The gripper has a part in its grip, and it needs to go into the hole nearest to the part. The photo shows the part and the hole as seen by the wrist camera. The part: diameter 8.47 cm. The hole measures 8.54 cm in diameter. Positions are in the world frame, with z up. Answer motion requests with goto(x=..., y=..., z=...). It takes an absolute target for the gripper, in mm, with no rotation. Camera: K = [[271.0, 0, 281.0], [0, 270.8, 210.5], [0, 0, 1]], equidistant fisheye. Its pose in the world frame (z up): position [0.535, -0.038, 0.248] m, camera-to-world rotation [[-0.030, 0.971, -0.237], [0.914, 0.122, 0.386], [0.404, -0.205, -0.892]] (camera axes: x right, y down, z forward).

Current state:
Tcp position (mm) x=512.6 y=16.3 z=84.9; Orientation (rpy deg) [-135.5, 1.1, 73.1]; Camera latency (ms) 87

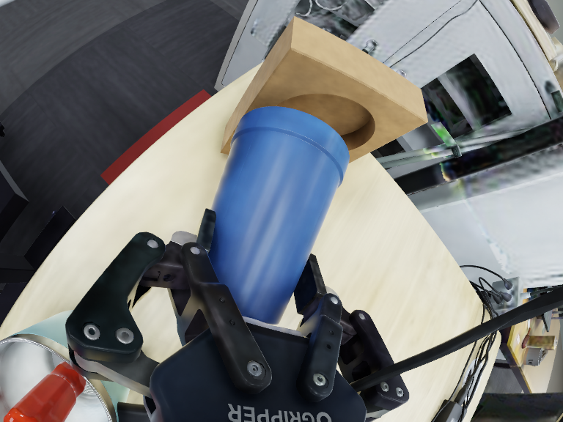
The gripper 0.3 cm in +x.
goto(x=515.6, y=16.3, z=84.9)
